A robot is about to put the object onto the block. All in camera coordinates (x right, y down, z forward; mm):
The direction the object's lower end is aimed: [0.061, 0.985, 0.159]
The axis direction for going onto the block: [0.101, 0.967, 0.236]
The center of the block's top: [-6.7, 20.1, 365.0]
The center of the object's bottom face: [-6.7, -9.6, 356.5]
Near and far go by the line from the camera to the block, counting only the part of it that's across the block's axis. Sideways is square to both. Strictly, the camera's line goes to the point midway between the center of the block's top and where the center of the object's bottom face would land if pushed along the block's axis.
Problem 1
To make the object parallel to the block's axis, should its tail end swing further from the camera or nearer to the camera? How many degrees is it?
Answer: 4 degrees nearer
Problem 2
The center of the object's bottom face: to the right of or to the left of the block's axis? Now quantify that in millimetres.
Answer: 3.1 mm right
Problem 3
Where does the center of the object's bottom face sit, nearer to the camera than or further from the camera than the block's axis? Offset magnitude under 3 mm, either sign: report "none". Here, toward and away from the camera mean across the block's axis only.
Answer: none
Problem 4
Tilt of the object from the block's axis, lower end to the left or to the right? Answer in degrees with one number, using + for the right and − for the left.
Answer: -2
